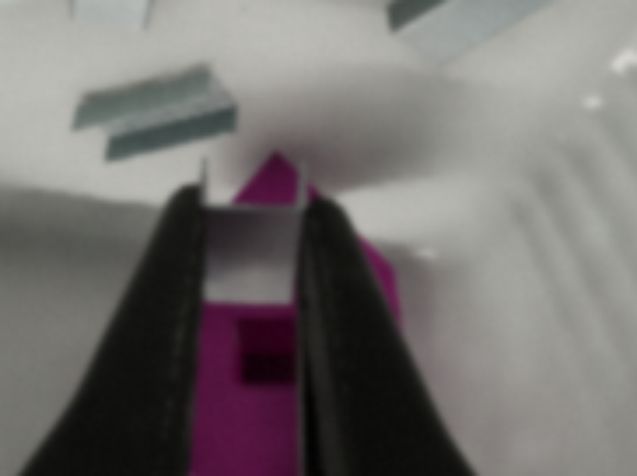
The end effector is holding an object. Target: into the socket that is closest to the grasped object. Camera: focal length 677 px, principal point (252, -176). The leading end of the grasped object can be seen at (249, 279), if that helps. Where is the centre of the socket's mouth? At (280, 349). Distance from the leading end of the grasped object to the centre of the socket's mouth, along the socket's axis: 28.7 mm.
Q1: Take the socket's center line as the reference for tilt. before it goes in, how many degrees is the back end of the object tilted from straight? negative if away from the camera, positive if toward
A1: +2°
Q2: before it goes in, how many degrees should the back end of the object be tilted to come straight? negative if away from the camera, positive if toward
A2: -2°
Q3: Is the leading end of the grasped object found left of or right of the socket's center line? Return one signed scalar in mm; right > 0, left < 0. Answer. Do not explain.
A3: -3.0
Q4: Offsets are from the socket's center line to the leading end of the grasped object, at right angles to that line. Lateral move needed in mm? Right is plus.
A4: 3.0 mm
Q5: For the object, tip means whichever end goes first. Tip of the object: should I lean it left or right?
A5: Right.
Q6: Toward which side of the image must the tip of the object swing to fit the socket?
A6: Right
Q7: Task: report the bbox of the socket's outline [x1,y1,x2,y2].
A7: [232, 316, 330, 384]
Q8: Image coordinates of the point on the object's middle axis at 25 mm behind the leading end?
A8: (252, 197)
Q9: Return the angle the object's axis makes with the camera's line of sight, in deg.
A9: 20°
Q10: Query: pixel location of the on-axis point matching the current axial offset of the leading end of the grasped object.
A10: (270, 277)
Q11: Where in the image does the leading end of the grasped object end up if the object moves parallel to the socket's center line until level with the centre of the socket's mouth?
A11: (263, 351)
